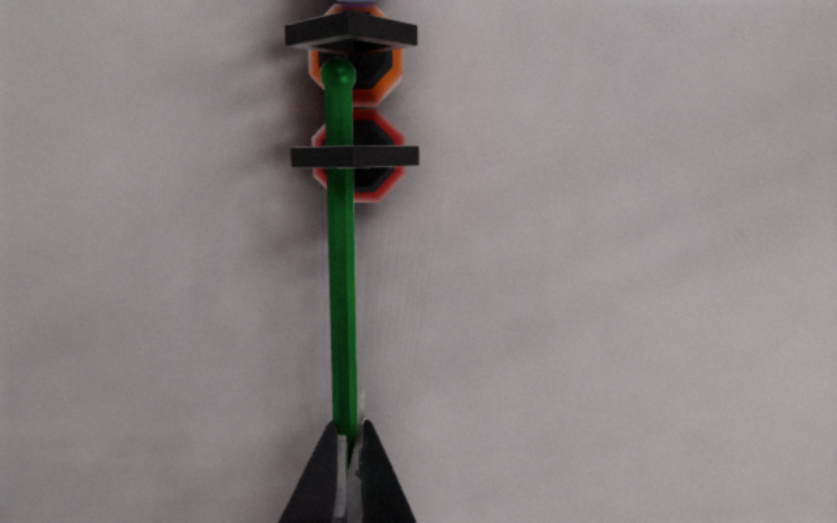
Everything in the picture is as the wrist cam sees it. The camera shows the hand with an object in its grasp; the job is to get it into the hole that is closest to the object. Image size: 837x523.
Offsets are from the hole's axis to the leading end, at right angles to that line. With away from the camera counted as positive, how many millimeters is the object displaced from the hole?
3 mm
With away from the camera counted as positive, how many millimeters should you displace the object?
-3 mm
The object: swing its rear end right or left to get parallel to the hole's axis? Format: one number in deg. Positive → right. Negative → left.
+1
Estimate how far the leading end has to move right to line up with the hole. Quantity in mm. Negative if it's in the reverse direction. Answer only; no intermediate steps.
+2
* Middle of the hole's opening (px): [352, 46]
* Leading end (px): [337, 56]
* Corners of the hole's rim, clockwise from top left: [310, 46], [350, 38], [393, 45], [353, 52]
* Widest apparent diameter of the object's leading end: 33 px
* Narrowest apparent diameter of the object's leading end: 5 px
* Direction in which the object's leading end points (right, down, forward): [0.00, -0.99, -0.17]
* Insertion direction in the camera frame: [-0.01, -0.99, -0.17]
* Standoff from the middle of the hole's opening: 1 mm
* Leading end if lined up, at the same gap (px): [352, 53]
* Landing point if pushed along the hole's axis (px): [337, 49]
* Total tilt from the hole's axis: 1 degree
